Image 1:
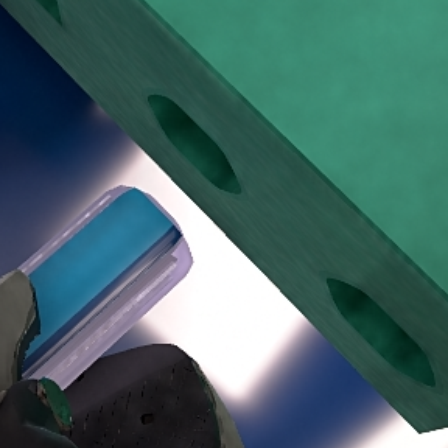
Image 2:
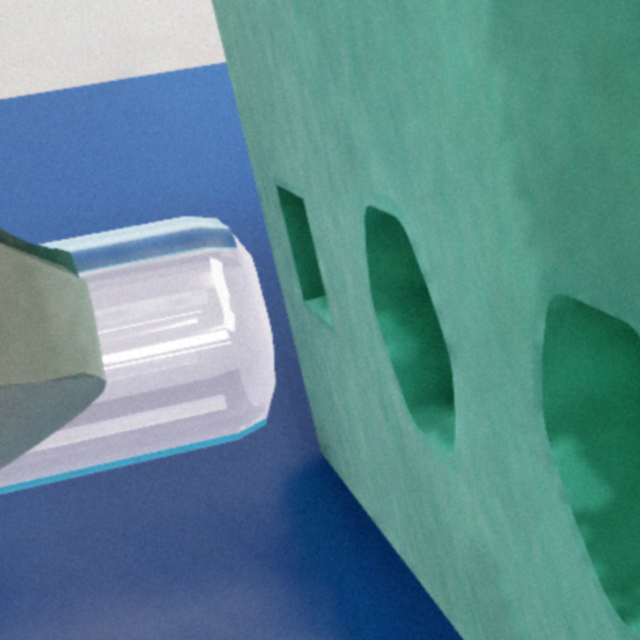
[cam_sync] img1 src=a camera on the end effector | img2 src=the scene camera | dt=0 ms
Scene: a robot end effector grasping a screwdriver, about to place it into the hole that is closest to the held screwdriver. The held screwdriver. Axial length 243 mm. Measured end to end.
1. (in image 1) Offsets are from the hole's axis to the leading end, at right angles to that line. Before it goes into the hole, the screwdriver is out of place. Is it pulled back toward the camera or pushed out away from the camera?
Pulled back
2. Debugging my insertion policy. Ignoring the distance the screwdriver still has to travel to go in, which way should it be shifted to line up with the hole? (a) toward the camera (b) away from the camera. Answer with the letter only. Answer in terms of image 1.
b
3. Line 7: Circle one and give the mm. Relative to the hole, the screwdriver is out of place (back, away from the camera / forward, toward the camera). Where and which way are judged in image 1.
Forward, toward the camera, 9.8 mm
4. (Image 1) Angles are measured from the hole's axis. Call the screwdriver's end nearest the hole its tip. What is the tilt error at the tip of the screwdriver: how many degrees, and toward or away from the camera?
4° away from the camera
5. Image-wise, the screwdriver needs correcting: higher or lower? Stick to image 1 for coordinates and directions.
Higher
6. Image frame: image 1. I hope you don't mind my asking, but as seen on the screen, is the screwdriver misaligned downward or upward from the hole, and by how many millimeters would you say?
Downward, 7.0 mm
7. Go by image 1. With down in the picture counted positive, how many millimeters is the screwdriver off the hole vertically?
7.0 mm
